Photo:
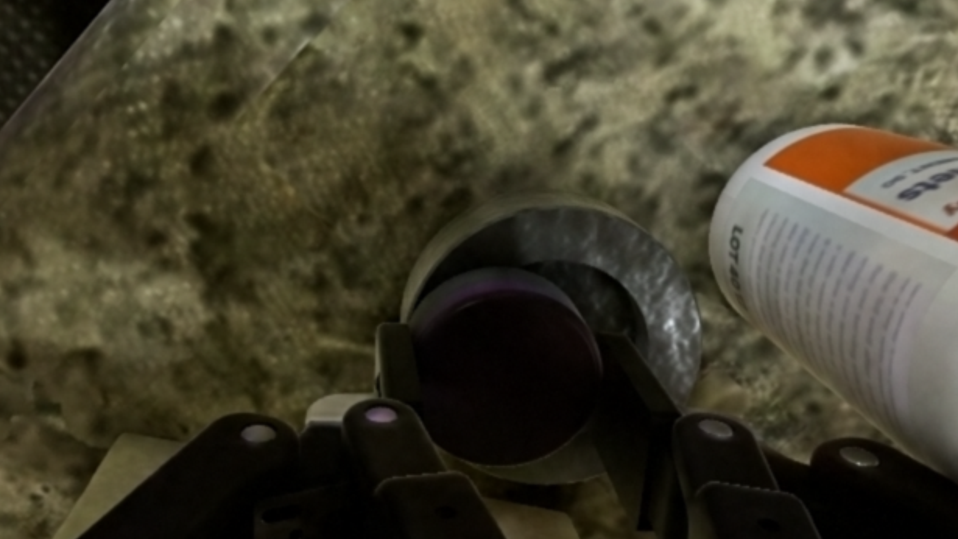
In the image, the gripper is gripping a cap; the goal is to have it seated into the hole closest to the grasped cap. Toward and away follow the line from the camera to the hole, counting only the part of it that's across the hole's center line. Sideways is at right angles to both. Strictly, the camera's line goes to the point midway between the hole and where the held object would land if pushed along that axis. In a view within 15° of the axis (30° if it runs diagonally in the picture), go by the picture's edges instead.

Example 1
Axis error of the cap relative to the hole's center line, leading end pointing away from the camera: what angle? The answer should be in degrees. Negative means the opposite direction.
-4

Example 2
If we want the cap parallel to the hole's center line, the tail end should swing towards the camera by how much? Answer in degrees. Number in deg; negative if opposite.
4

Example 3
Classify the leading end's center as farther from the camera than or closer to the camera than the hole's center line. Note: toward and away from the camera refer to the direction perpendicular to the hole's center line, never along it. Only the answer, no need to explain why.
closer

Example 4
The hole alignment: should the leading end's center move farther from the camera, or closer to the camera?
farther
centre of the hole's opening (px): [552, 351]
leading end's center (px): [493, 352]
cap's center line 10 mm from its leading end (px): [501, 375]
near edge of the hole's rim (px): [516, 268]
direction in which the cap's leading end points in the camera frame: [-0.02, -0.27, 0.96]
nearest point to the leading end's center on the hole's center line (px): [554, 354]
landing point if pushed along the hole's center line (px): [492, 349]
